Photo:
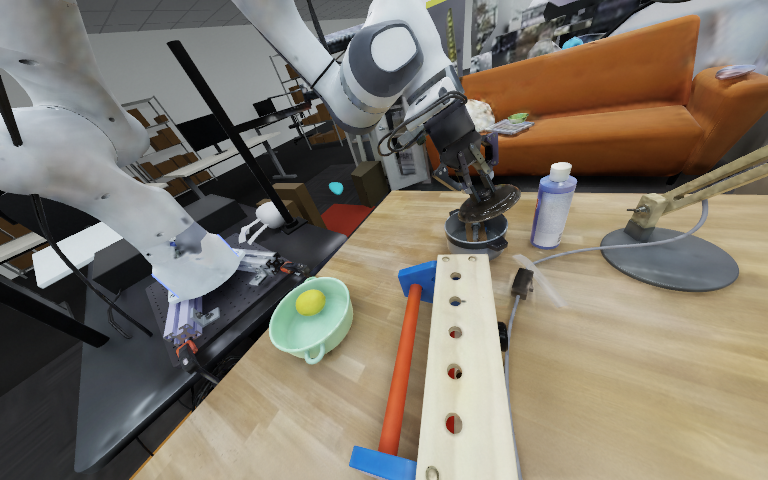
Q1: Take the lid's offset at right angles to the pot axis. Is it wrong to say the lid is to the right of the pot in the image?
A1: No
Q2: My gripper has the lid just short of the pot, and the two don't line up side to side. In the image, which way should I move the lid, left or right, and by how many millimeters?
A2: Left, 24.0 mm
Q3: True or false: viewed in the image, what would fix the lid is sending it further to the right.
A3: False
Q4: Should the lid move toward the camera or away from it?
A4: toward
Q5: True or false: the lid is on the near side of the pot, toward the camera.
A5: False
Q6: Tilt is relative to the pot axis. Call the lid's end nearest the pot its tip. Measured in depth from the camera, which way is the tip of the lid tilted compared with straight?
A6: Toward the camera
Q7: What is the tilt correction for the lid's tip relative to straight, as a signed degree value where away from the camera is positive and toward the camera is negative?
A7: +4.8°
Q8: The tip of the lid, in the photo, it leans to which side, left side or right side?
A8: right
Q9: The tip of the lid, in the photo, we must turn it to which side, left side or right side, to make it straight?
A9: left
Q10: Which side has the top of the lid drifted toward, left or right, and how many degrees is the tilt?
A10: Left, 21.3°
